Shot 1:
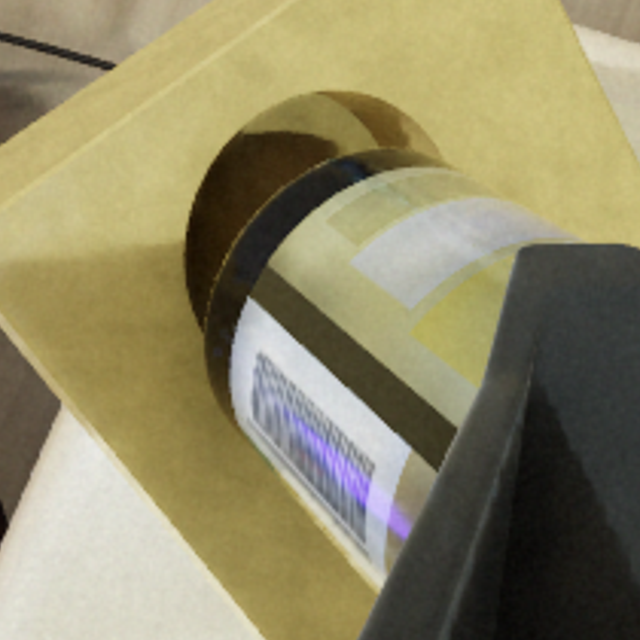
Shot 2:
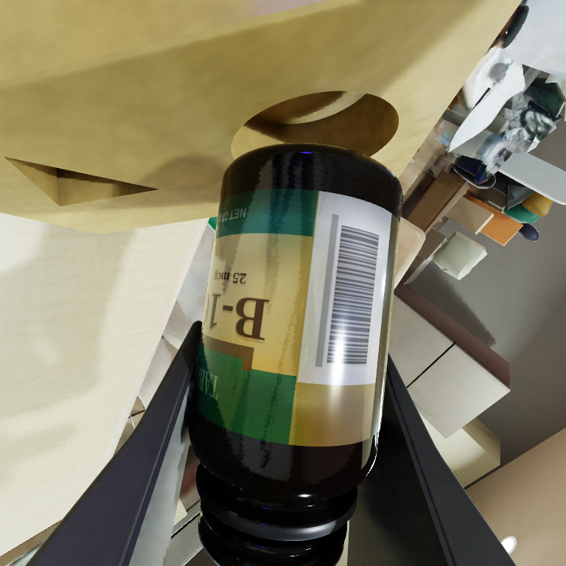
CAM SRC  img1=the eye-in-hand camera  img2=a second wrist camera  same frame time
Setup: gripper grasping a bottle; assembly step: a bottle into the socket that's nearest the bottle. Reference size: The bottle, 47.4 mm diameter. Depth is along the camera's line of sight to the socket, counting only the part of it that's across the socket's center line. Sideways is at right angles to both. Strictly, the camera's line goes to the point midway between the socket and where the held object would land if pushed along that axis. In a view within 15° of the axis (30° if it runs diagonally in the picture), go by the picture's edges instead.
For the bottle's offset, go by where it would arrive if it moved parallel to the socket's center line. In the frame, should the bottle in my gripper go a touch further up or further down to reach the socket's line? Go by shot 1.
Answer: up
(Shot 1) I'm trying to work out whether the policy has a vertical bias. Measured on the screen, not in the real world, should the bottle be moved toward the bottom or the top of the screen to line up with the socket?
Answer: Top
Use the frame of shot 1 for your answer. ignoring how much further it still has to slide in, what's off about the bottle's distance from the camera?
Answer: it's too close
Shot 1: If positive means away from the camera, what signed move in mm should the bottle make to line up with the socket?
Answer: +2.3 mm
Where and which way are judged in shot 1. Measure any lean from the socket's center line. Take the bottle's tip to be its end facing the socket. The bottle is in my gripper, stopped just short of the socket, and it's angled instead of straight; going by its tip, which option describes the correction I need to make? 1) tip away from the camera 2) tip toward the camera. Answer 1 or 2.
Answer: 1
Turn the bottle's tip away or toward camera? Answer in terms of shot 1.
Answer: away
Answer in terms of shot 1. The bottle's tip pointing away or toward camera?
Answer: toward
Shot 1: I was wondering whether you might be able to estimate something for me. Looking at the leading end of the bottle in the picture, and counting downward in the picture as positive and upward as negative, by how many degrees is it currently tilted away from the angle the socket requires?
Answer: -11°
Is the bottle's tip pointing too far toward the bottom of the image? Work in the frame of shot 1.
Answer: No
